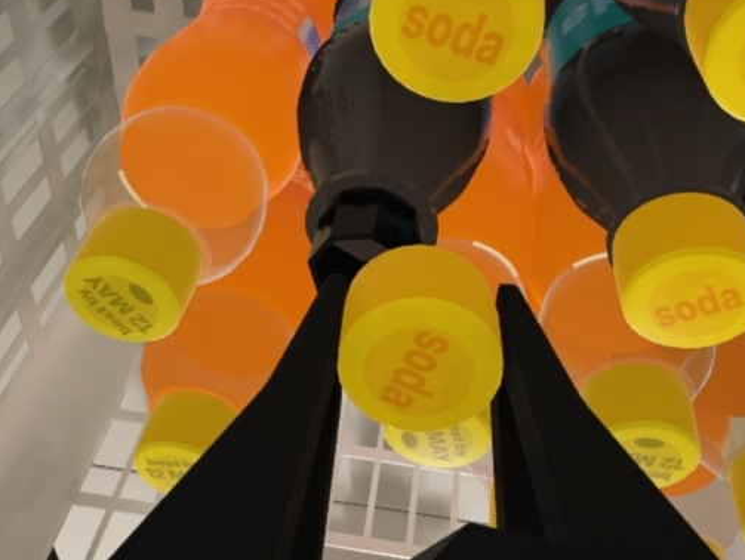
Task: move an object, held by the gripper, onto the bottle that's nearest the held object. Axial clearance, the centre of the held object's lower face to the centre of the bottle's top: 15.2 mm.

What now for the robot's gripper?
Tilt the object's rear end 3.1 degrees left and 12.9 degrees to the far side, pivoting on its leading end. Move the object 1.2 cm left and 0.8 cm to the far side. Then guide it straight on.

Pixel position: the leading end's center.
(419, 310)

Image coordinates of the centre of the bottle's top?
(361, 274)

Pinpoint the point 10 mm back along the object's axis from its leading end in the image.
(419, 341)

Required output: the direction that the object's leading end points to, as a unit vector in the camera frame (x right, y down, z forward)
[0.04, -0.45, 0.89]

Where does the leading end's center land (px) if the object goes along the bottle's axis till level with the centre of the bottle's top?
(425, 257)
